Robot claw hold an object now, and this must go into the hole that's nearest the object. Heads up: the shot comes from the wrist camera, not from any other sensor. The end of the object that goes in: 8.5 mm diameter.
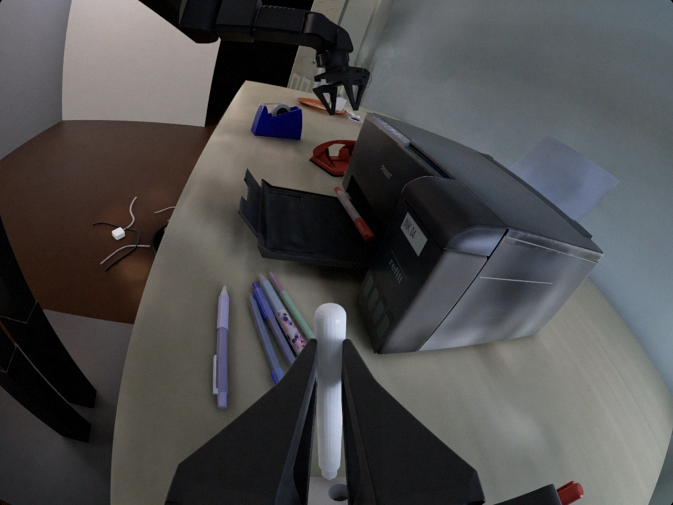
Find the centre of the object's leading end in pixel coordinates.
(329, 479)
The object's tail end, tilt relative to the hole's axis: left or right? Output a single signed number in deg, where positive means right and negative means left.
4.5
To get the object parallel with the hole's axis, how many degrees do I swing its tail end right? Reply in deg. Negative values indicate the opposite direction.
-4.5
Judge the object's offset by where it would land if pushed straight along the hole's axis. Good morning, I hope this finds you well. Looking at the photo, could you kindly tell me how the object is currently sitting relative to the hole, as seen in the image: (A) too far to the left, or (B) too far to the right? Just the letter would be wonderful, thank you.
A
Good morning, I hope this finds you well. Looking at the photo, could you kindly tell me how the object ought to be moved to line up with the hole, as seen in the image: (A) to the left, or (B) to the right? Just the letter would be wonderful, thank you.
B
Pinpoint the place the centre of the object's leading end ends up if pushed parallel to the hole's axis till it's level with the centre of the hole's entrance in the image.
(329, 480)
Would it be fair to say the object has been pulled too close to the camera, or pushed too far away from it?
pushed
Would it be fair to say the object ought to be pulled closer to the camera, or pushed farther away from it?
pulled
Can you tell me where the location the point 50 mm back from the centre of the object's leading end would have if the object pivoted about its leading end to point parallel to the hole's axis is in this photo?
(320, 422)
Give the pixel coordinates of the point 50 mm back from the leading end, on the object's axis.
(329, 429)
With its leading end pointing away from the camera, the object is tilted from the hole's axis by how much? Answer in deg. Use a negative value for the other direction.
6.1
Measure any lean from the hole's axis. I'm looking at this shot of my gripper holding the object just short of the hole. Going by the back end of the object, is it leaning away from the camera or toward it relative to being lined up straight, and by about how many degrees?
Toward the camera, 6.1°
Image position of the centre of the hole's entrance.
(339, 492)
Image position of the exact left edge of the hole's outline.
(328, 493)
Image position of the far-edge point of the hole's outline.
(338, 484)
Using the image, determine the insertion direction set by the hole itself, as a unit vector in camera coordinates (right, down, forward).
[0.07, 0.98, 0.16]
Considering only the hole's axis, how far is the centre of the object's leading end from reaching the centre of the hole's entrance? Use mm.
1.4 mm
